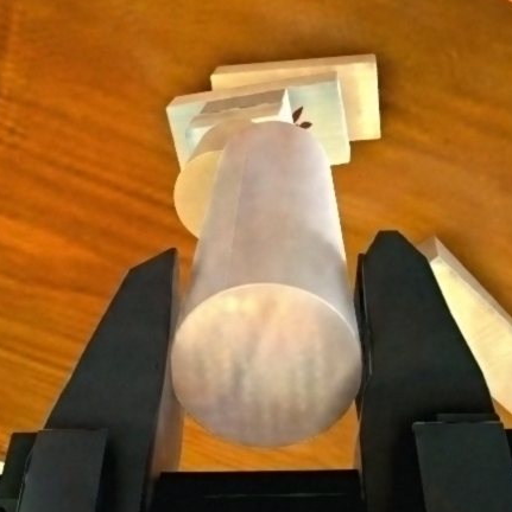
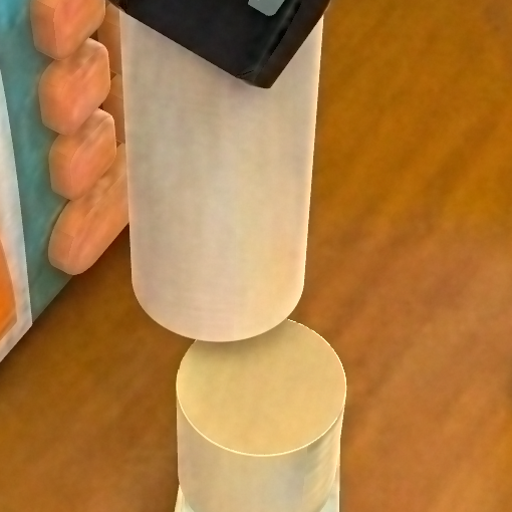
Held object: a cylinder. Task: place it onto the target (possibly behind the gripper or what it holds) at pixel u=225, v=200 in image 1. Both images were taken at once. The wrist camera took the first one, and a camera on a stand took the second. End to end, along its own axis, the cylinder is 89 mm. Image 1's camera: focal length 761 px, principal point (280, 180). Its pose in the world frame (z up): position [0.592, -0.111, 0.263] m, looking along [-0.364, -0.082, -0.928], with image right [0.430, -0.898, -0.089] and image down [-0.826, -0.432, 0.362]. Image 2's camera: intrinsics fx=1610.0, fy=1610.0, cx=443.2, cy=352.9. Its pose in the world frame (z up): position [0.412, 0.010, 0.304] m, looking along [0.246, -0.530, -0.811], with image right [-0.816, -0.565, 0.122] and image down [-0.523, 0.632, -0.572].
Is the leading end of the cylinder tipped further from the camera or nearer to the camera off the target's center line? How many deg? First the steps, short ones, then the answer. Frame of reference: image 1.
Leading end at (273, 174)
50 mm back along its center line: (270, 259)
If it were straight, that would be at (249, 263)
The difference has a component of 10.0 px nearer to the camera
At about 4.42 px/mm, that's 10.0 / 4.42 = 2.3 mm
Its back end leans asin(2.3 / 50) = 3° that way, so its leading end points further from the camera
So: Further, 3°
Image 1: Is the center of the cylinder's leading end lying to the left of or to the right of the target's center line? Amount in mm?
Right, 10.0 mm
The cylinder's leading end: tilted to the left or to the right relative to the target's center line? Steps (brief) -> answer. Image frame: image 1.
Leading end at (273, 174)
50 mm back along its center line: (270, 259)
If it were straight, that would be at (249, 263)
The difference has a component of 18.3 px to the right
At about 4.98 px/mm, that's 18.3 / 4.98 = 3.7 mm
Its back end leans asin(3.7 / 50) = 4° that way, so its leading end points to the left
So: Left
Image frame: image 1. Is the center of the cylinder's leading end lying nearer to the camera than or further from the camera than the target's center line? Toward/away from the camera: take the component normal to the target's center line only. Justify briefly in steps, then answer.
Image 1: leading end at (273, 174), target at (225, 200)
Image 2: leading end at (218, 278), target at (261, 383)
Let g be the gap along the axis, d the offset away from image 1's camera, and s the offset to the right in image 1
s ≈ 10.0 mm
In image 1 it looks -10.9 mm out along the axis: 0.42 g + 0.91 d - 0.05 s = -10.9
In image 2 it looks 17.9 mm out along the axis: 0.56 g - 0.4 d + 0.73 s = 17.9
Solving: g = 8.1 mm, d = -15.2 mm
So: Nearer
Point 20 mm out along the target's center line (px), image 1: (213, 230)
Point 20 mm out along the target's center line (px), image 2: (265, 315)
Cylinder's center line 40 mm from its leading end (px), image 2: (220, 105)
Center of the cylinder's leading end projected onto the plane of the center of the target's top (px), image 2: (218, 306)
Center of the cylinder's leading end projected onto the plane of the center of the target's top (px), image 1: (276, 164)
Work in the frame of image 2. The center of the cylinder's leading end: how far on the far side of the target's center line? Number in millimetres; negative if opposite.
16.3
